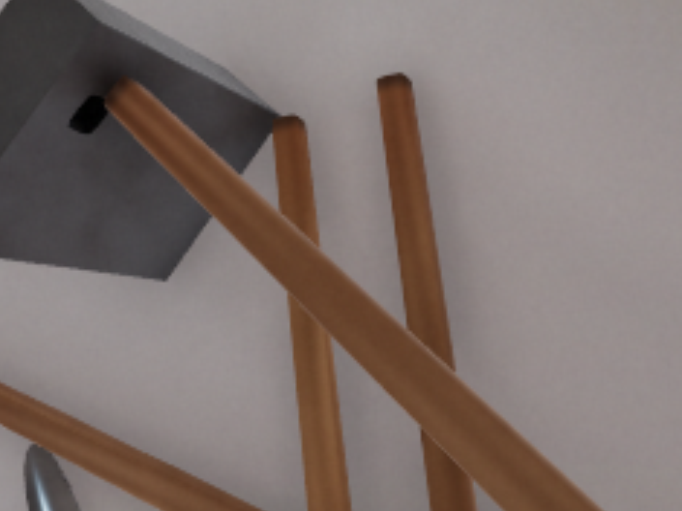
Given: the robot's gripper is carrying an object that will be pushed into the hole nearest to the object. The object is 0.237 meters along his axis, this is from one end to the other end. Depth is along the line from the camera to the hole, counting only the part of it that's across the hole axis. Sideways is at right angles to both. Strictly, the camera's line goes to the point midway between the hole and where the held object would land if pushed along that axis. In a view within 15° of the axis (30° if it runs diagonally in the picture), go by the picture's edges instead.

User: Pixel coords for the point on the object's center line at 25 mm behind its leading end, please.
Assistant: [194, 164]
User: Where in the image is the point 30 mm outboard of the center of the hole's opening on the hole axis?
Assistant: [180, 212]
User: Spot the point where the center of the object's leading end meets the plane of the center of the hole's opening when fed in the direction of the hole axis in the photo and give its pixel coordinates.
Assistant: [118, 90]
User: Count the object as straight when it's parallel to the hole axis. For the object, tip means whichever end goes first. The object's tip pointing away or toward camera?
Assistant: away
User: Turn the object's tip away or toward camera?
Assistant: toward
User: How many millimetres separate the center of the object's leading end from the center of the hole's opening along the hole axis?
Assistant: 1.2 mm
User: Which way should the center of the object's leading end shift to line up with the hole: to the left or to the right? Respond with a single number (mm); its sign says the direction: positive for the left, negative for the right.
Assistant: 7.2
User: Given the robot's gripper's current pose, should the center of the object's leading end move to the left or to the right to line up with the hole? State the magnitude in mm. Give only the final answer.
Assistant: 7.2 mm left
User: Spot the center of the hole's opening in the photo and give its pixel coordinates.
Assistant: [90, 114]
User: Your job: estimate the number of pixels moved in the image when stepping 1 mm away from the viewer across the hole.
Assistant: 3.1
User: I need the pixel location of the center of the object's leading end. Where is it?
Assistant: [121, 93]
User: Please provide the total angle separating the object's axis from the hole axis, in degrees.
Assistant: 4
